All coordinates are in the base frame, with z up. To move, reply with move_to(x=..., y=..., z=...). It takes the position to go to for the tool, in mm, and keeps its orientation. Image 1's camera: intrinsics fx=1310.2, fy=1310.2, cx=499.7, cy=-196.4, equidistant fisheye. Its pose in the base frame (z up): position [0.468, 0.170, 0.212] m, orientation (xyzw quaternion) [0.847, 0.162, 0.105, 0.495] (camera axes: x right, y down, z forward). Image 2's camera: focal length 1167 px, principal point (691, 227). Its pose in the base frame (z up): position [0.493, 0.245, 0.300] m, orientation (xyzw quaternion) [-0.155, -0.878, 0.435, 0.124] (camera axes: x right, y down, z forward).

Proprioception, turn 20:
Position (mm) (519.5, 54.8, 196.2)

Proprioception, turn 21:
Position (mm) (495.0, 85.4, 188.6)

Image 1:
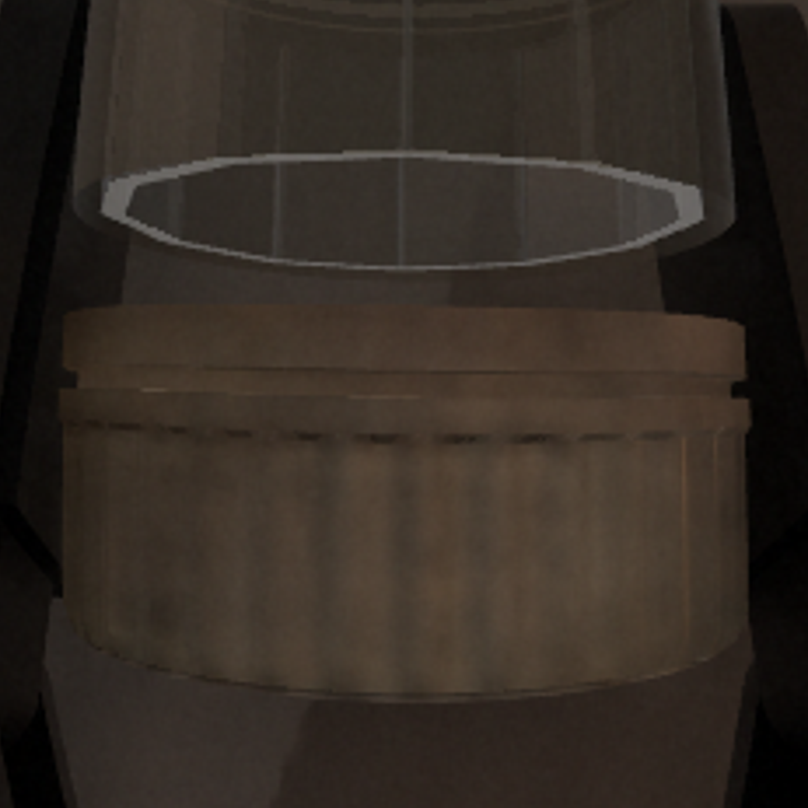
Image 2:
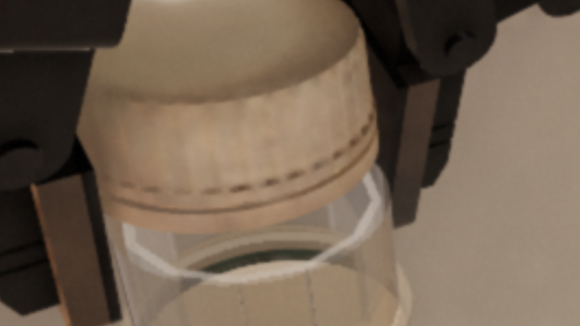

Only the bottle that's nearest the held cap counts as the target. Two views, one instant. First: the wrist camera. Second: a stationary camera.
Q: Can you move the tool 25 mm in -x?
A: move_to(x=470.0, y=85.4, z=188.6)

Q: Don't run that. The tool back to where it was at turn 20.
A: move_to(x=519.5, y=54.8, z=196.2)

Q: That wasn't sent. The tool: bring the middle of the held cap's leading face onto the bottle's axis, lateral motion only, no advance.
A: move_to(x=493.3, y=90.2, z=188.6)
